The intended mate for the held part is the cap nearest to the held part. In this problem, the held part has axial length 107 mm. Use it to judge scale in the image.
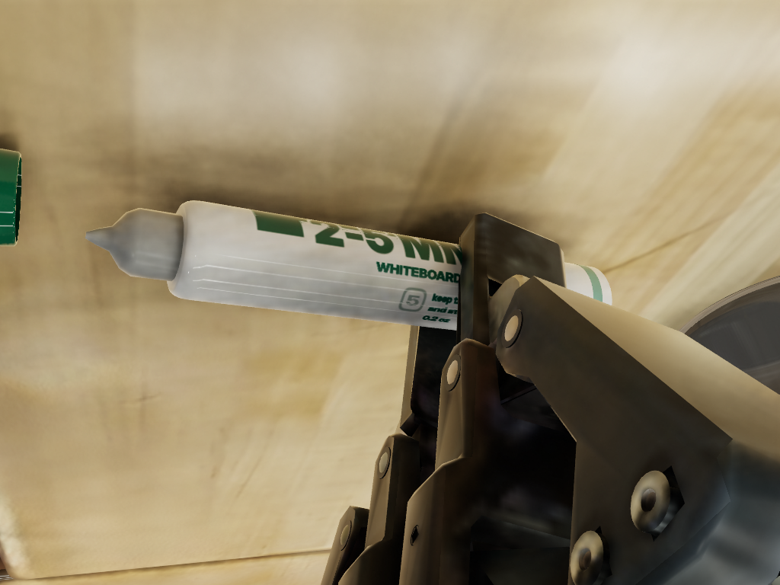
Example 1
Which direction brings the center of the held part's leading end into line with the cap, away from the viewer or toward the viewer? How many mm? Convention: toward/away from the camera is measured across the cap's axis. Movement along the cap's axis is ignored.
Can't tell exactly from this view: somewhere between 9.0 mm toward and 3.0 mm away. I'd look again from closer, or from another side.
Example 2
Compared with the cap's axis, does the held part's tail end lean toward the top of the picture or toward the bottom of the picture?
down
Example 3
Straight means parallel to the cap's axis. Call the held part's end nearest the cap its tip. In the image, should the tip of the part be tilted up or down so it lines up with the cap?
down
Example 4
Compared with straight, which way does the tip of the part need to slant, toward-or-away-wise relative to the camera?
Away from the camera
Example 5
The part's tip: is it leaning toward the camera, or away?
toward
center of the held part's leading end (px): (85, 235)
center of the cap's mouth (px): (18, 199)
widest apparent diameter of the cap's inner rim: 85 px
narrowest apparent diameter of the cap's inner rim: 5 px
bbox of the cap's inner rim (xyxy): [15, 156, 21, 242]
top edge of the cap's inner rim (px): (20, 156)
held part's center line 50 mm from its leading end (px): (357, 273)
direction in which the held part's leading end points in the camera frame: [-0.89, -0.12, -0.44]
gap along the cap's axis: 10.4 mm
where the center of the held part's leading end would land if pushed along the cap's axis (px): (17, 230)
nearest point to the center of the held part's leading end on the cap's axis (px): (87, 205)
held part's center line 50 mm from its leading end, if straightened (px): (365, 254)
